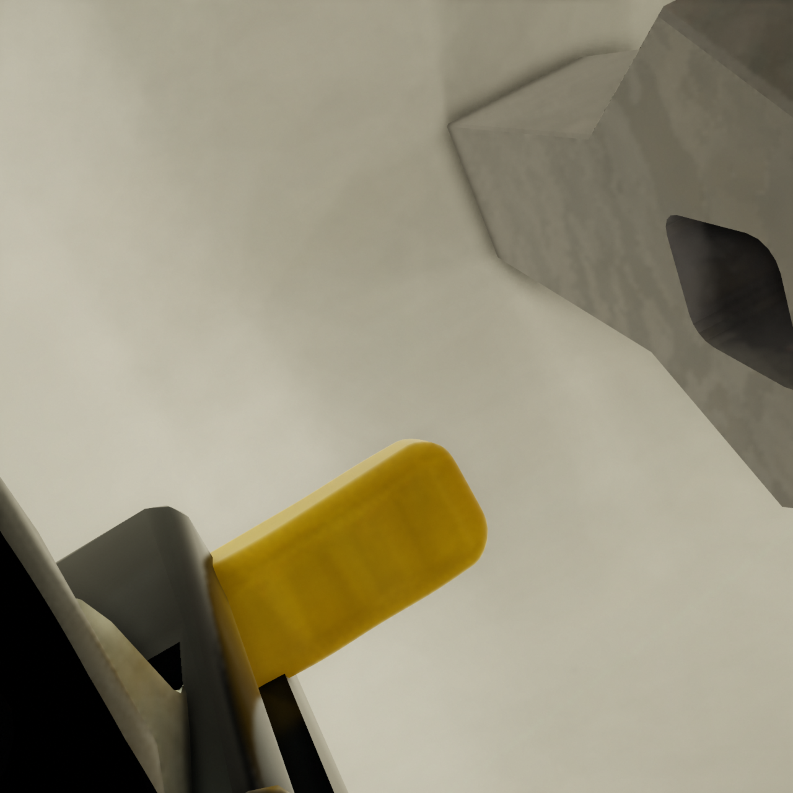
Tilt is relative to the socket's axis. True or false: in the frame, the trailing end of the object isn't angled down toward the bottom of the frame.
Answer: False
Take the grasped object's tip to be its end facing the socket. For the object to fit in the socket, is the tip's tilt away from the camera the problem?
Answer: Yes
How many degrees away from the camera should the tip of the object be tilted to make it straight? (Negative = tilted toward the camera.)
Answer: -4°
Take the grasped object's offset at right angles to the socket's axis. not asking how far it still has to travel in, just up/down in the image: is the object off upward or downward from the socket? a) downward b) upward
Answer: a
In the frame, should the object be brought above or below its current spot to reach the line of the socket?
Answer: Above
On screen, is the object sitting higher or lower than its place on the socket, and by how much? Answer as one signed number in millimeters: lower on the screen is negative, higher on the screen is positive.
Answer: -3 mm
